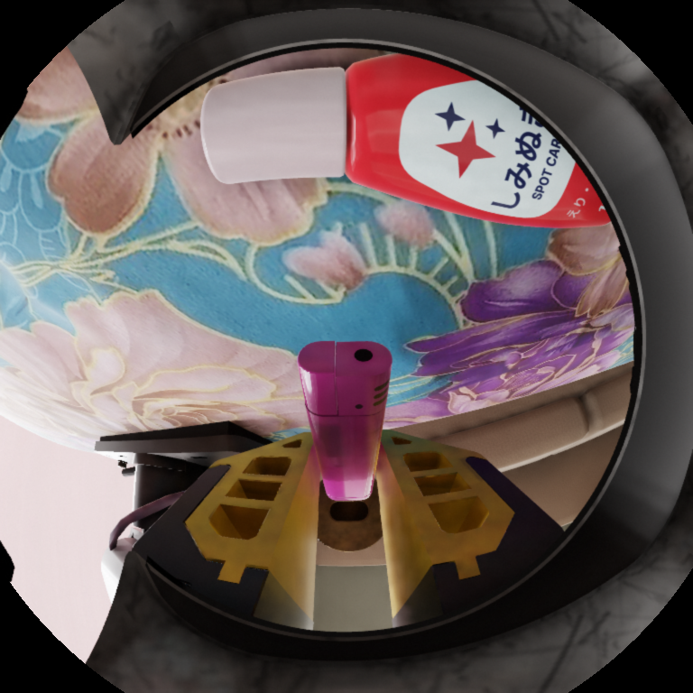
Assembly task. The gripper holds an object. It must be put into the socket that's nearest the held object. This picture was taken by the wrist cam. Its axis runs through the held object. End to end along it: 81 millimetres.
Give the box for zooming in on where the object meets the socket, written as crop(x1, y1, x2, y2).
crop(270, 400, 430, 560)
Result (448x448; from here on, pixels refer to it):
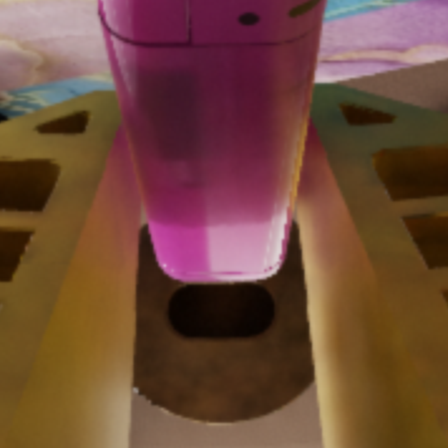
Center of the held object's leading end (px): (221, 252)
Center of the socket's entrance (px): (221, 311)
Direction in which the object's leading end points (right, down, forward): [0.02, 0.75, 0.66]
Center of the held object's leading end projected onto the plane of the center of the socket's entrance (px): (221, 258)
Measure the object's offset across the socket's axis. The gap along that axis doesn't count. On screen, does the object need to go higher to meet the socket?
No
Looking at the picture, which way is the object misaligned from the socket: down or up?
Up
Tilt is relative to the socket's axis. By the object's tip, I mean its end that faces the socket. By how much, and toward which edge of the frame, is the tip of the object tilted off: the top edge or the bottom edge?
16.0° toward the bottom edge
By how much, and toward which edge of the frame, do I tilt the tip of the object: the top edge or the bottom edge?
16.0° toward the top edge
